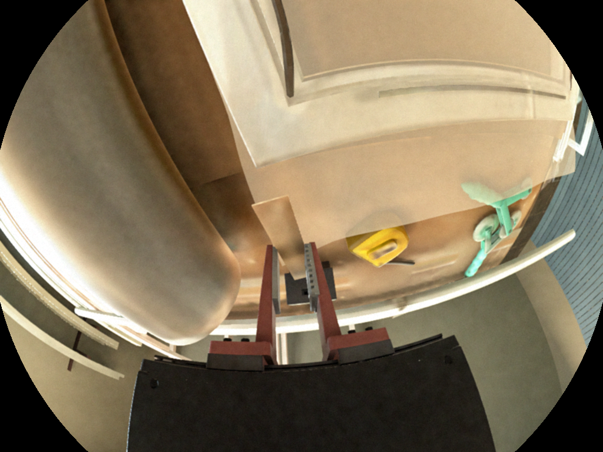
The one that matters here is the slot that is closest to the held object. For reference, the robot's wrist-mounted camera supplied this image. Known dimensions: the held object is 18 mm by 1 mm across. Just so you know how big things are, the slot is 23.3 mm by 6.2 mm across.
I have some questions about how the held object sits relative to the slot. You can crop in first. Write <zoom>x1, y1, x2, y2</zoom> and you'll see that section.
<zoom>240, 220, 340, 320</zoom>
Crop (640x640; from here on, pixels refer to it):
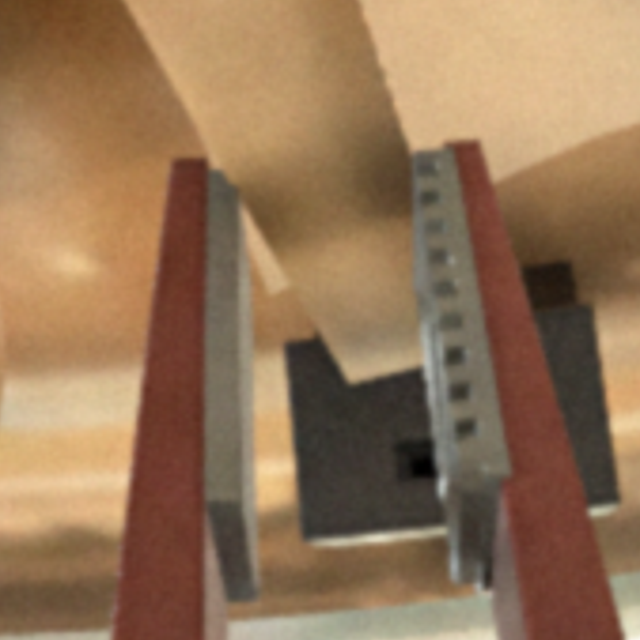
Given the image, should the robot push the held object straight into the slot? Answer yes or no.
No. Swing the held object's tail end 4° to the right and 12° toward the bottom of the picture, pivoting on its leading end. Roll it 7° clockwise, as seen from its tail end. Move the held object 6.4 mm to the right and 10.2 mm toward the bottom of the picture. Then slide it straight in.
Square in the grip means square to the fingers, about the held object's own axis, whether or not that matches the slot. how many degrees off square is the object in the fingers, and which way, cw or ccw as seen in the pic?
7° ccw
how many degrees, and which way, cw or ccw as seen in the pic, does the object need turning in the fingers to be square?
7° cw
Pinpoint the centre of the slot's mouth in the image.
[468, 453]
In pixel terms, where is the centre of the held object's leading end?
[413, 364]
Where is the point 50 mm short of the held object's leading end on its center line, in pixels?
[338, 203]
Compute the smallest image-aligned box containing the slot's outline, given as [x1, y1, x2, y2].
[392, 424, 545, 481]
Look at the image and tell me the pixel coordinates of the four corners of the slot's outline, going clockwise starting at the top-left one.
[392, 443], [540, 424], [545, 463], [397, 481]
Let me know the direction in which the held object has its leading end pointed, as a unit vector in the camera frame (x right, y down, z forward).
[0.17, 0.55, 0.82]
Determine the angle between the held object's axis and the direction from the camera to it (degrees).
22°
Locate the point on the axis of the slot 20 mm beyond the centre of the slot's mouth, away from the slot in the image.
[463, 442]
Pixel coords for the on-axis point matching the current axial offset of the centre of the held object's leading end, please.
[460, 436]
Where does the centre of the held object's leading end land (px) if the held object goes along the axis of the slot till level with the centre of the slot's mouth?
[427, 390]
